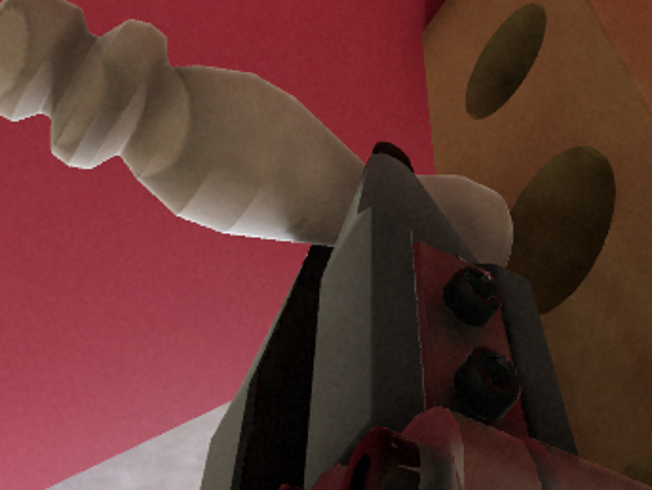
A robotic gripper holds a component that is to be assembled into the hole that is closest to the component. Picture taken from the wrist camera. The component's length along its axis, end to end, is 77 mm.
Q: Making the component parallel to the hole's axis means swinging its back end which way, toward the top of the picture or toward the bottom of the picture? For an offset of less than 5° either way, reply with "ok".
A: ok
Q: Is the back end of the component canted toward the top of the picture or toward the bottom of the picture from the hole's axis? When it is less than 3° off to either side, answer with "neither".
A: neither
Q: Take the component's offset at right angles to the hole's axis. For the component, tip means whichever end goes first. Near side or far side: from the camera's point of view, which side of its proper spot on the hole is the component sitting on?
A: Far side
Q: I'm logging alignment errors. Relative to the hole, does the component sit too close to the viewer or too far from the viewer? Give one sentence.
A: It sits too far from the viewer.
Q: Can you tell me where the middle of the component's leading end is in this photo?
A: (473, 265)
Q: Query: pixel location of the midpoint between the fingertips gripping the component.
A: (364, 185)
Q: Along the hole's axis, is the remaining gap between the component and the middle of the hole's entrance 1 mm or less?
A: no
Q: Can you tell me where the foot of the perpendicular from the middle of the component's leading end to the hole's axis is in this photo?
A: (506, 206)
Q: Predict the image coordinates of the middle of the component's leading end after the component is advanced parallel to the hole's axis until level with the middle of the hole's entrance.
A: (517, 286)
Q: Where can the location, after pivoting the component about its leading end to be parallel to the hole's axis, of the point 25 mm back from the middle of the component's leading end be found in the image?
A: (332, 199)
